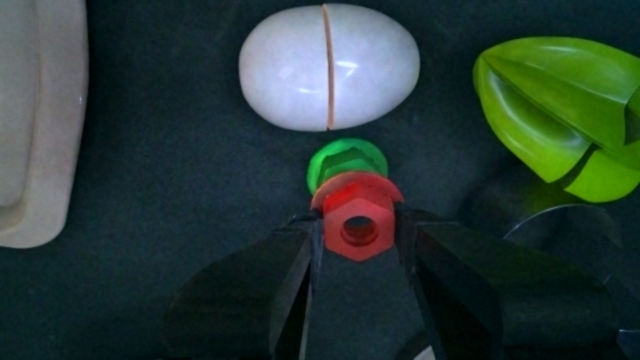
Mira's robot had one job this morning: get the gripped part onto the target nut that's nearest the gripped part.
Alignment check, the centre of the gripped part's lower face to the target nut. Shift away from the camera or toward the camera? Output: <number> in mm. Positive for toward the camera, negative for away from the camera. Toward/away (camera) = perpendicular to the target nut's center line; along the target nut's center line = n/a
+2
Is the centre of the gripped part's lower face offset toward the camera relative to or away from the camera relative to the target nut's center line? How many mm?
Away, 2 mm
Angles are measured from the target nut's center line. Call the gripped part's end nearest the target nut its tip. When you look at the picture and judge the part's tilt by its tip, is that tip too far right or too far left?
The tip is too far right.
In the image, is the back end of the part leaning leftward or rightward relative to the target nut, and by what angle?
Leftward, 7°
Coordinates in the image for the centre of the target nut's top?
(351, 190)
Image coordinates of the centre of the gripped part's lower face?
(357, 210)
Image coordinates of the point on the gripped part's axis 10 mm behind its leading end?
(358, 226)
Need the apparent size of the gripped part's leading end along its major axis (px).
94 px
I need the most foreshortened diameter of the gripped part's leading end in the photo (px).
78 px
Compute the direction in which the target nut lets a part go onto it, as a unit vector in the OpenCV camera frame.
[-0.09, -0.47, 0.88]
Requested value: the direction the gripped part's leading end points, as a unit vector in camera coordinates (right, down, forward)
[0.02, -0.50, 0.87]
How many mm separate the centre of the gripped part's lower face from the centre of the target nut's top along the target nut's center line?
12 mm
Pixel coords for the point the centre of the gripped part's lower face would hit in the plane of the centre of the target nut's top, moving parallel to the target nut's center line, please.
(352, 194)
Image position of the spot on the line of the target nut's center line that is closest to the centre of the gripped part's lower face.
(357, 206)
